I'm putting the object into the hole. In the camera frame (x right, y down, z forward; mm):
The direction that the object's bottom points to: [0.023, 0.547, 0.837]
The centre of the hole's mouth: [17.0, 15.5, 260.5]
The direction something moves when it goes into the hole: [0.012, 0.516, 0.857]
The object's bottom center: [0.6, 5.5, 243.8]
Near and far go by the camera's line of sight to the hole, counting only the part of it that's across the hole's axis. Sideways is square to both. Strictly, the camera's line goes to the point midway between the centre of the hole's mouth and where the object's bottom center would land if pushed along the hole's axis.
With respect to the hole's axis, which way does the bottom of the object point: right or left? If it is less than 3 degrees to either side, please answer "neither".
neither

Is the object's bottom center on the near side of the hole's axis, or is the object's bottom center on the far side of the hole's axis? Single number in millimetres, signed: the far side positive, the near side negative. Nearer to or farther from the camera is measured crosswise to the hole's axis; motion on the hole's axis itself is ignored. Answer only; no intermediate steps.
-0.9

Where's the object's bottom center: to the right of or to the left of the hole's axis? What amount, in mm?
left, 16.1 mm
